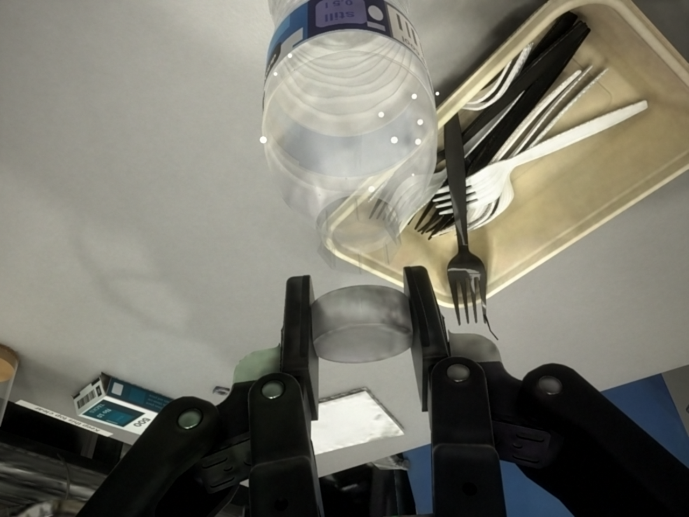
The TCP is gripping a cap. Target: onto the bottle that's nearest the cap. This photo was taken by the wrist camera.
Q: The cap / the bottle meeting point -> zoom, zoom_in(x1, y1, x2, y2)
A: zoom_in(230, 160, 460, 390)
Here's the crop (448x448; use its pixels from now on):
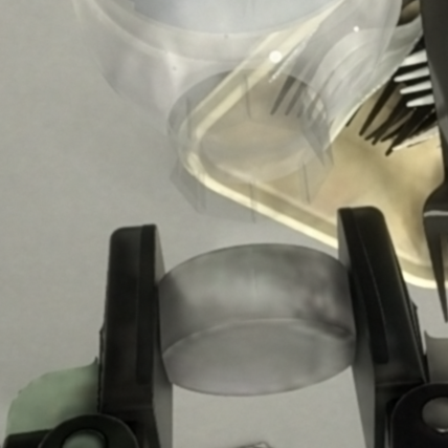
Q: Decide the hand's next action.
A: Swing the cap's rear end 10° closer to the camera, pivoting on its leading end. Shift the cap 1.1 mm right and 12.4 mm closer to the camera. Then slide it straight on.
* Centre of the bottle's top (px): [251, 172]
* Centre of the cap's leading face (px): [252, 287]
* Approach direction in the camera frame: [-0.04, -0.76, 0.65]
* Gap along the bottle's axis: 11.8 mm
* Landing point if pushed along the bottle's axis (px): [247, 225]
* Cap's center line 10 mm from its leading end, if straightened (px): [256, 344]
